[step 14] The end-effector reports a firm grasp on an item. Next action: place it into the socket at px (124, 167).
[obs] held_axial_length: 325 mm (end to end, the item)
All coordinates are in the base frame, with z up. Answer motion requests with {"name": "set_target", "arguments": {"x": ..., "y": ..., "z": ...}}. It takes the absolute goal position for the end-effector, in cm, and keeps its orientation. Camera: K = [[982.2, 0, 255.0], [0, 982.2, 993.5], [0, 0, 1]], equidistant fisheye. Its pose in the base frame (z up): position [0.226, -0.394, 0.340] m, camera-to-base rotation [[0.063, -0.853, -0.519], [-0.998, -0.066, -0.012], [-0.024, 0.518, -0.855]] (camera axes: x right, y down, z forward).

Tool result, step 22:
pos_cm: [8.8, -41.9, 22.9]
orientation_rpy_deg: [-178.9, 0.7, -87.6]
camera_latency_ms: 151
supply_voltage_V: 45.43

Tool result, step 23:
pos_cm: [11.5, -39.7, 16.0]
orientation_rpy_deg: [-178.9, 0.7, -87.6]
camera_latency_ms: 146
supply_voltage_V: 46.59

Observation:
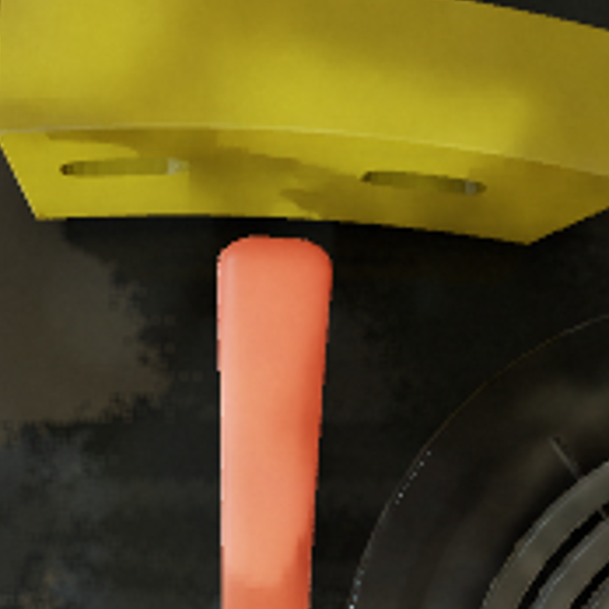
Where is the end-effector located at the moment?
[11.5, -39.7, 16.0]
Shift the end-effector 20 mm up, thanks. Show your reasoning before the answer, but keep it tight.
Now at [11.5, -39.7, 16.0]
Move by [0.0, 0.0, 2.0]
x: 11.5 + 0.0 = 11.5
y: -39.7 + 0.0 = -39.7
z: 16.0 + 2.0 = 18.0
Answer: {"name": "set_target", "arguments": {"x": 11.5, "y": -39.7, "z": 18.0}}
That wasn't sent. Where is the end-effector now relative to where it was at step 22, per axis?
[2.7, 2.2, -6.9]
